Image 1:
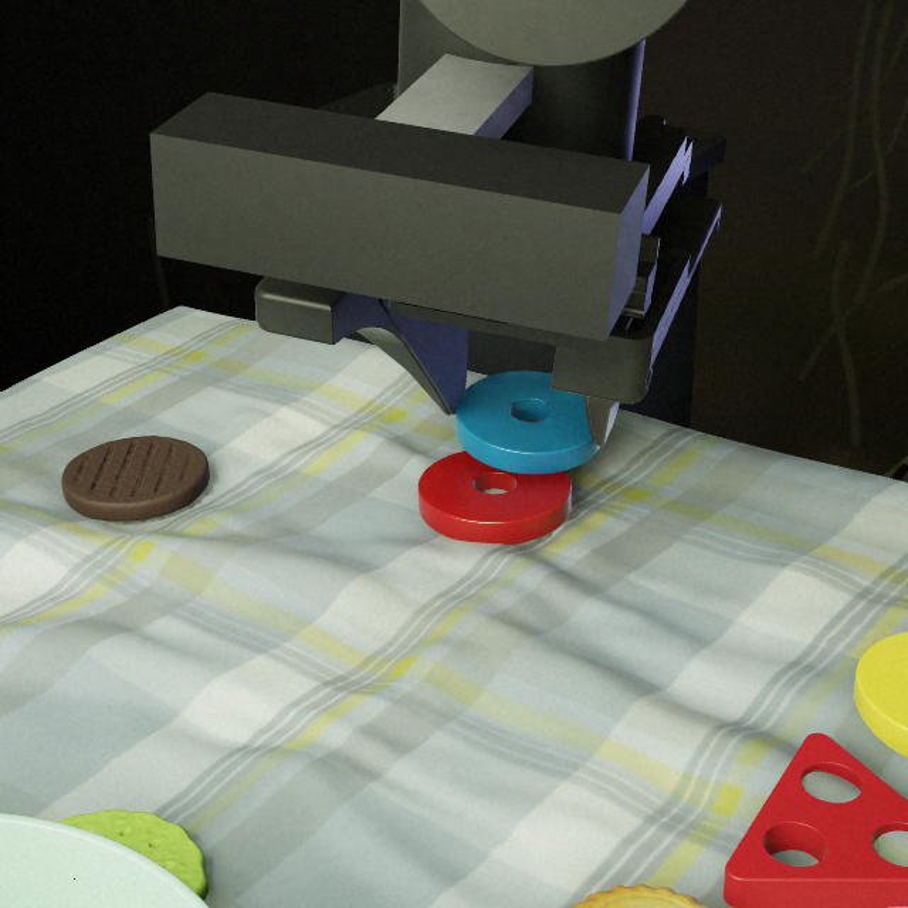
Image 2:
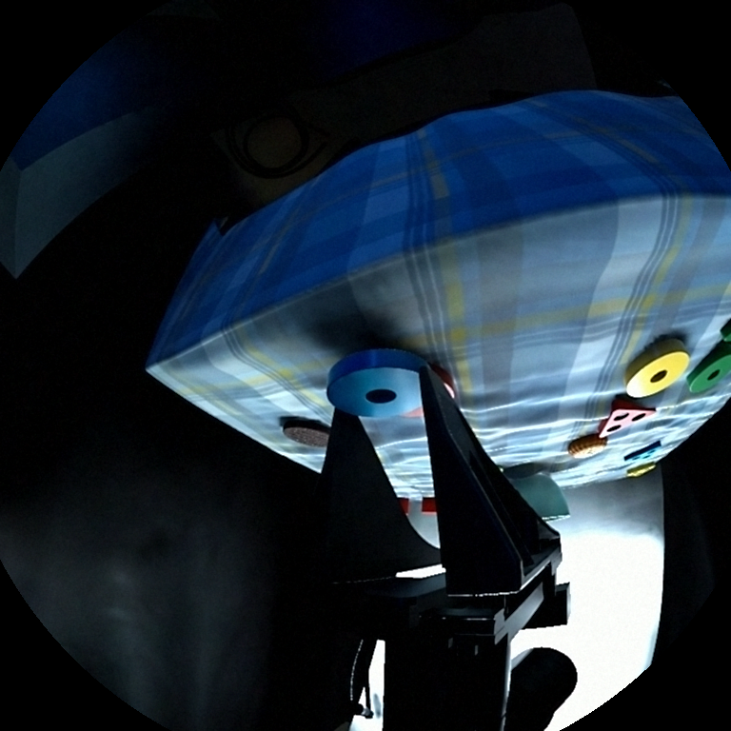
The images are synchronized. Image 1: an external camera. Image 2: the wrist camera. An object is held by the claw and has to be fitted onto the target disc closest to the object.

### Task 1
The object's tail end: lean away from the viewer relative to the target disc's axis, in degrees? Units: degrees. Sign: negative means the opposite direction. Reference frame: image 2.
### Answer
1
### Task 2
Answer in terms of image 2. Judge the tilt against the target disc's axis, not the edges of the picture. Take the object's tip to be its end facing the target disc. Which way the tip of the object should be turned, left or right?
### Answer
It should be turned to the right.
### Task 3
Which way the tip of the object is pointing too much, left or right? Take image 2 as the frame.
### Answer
It points too much to the left.
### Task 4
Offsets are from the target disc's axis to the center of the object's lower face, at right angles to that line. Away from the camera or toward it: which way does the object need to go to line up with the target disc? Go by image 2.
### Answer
away
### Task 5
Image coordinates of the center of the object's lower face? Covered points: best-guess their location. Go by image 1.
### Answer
[528, 432]
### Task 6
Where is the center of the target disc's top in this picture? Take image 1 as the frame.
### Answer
[494, 482]
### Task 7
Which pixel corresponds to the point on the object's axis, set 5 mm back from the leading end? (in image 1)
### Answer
[529, 418]
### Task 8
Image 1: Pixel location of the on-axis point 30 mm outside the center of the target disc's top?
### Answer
[493, 390]
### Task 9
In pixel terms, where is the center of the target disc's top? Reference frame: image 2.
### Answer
[409, 398]
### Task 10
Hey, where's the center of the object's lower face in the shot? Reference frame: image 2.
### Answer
[379, 379]
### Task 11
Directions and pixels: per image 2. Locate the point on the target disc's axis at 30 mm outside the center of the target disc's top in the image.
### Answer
[406, 455]
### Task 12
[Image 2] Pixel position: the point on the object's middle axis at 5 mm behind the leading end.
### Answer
[380, 390]
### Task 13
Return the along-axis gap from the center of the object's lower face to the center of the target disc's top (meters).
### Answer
0.0040
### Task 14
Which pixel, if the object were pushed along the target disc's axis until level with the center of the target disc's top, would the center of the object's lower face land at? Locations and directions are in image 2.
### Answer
[380, 372]
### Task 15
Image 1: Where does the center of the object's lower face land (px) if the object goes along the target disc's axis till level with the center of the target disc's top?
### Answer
[528, 443]
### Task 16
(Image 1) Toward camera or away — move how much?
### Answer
24.4 mm toward the camera.
